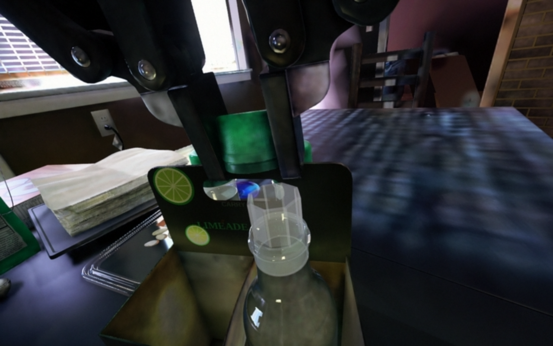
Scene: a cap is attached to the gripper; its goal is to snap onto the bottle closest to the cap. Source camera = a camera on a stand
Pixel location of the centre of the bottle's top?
(273, 195)

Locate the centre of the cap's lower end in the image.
(257, 164)

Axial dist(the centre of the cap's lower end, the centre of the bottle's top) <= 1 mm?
no

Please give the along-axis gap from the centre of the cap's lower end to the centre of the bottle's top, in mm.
8.7 mm

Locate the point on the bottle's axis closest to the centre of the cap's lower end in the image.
(270, 174)

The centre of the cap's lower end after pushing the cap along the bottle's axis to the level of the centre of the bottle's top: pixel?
(260, 182)

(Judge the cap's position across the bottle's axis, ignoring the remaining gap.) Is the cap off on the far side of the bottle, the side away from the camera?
Yes

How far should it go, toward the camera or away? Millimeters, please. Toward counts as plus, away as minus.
+12.2 mm

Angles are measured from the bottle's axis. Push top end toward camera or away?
toward

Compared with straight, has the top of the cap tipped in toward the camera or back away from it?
It has tipped 8 degrees back away from the camera.
